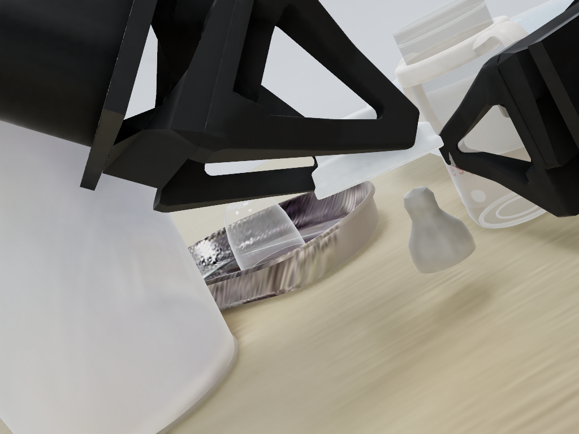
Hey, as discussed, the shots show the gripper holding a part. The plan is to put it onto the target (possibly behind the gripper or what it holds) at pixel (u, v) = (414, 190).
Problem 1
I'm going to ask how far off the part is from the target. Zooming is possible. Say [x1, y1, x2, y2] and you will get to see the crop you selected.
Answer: [290, 50, 500, 260]
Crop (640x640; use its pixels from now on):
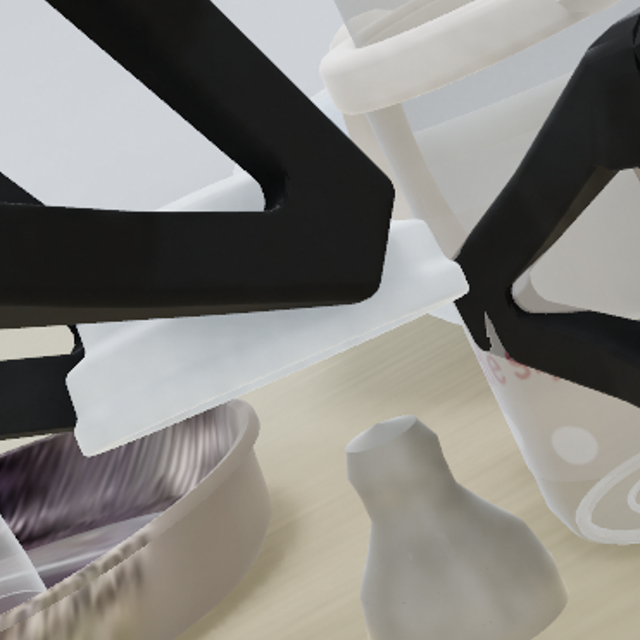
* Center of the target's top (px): (378, 428)
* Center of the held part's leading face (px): (275, 377)
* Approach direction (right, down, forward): [0.46, 0.86, 0.21]
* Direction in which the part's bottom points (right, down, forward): [0.40, 0.92, -0.01]
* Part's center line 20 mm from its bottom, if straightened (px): (205, 234)
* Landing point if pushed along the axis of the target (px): (314, 456)

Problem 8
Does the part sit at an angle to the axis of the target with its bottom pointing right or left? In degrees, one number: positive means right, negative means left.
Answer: -2

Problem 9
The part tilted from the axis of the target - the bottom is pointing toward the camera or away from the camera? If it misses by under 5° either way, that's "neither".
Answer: Toward

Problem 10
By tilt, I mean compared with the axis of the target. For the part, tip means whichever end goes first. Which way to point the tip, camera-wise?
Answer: Away from the camera.

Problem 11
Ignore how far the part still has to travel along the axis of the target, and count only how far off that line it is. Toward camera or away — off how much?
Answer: 1.3 mm away from the camera.

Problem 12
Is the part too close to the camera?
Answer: No.
